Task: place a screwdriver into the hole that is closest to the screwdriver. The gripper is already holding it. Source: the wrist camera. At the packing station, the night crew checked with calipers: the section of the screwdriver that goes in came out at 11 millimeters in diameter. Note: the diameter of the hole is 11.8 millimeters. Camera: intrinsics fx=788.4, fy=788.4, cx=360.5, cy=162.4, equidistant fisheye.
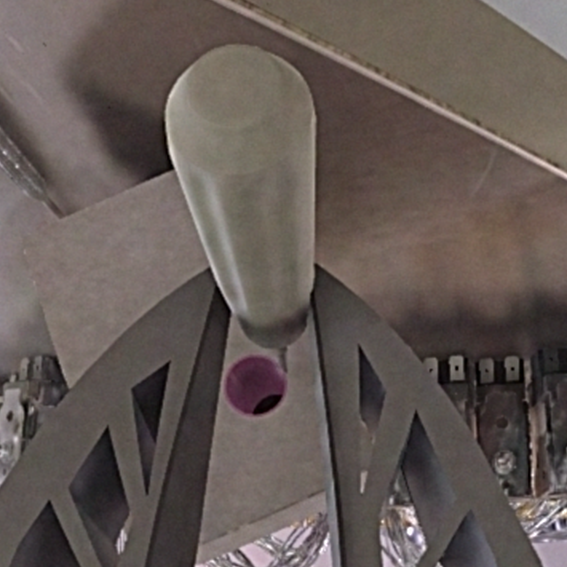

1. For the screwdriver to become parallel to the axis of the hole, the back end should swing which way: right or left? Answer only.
left
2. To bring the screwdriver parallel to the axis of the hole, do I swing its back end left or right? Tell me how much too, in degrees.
left, 3°
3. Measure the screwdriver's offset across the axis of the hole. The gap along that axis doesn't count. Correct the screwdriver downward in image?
Yes
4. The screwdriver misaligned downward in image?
No
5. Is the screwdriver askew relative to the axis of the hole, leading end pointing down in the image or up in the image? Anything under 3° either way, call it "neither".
neither
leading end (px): [283, 370]
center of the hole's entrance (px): [255, 385]
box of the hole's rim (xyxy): [225, 356, 284, 414]
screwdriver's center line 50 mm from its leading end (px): [268, 286]
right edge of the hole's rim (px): [284, 386]
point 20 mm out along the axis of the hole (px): [240, 362]
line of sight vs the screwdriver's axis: 14°
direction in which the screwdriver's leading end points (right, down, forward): [-0.05, 0.48, 0.88]
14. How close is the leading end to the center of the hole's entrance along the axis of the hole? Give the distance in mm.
Hard to tell when looking along the axis: roughly 0 to 11 mm. A side view would help.
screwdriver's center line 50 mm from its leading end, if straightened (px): [249, 290]
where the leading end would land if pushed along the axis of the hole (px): [284, 372]
